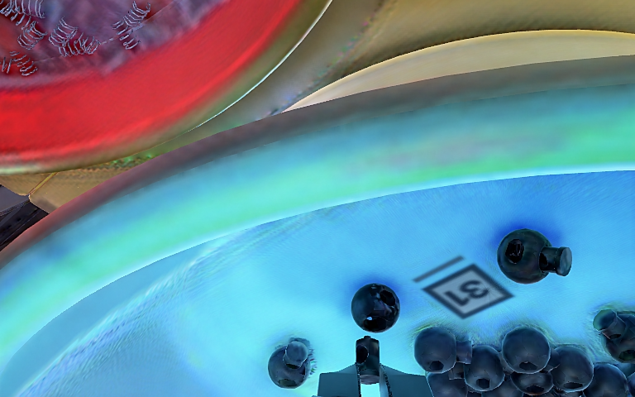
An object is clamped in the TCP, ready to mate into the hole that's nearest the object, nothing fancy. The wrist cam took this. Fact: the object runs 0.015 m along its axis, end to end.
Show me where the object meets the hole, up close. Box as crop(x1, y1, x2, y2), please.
crop(310, 277, 430, 397)
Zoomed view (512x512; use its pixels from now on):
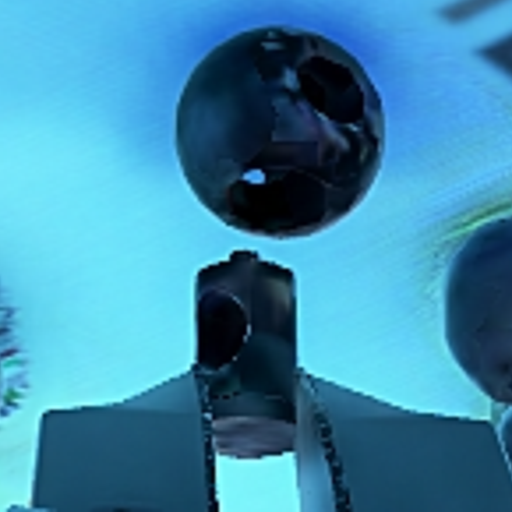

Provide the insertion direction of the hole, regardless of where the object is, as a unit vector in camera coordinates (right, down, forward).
[0.07, -0.71, 0.70]

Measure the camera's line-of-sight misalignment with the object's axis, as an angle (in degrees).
66 deg

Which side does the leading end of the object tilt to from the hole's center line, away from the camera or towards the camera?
Towards

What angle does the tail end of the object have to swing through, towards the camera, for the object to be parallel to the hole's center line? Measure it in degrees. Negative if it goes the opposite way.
+9

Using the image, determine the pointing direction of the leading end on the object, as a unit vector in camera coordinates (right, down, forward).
[0.03, -0.81, 0.58]

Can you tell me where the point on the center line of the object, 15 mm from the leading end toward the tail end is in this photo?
(247, 433)

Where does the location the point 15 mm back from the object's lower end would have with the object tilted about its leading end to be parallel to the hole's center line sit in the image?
(241, 420)

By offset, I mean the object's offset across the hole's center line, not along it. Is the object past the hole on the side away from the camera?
No

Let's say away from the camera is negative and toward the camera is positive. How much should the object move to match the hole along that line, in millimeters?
-3.1 mm

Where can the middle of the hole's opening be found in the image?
(278, 200)

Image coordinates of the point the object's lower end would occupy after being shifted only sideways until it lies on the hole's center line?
(277, 277)

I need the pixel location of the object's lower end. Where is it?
(244, 255)

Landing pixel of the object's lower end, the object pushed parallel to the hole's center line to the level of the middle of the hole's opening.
(246, 178)

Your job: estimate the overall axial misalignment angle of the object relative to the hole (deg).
9 deg
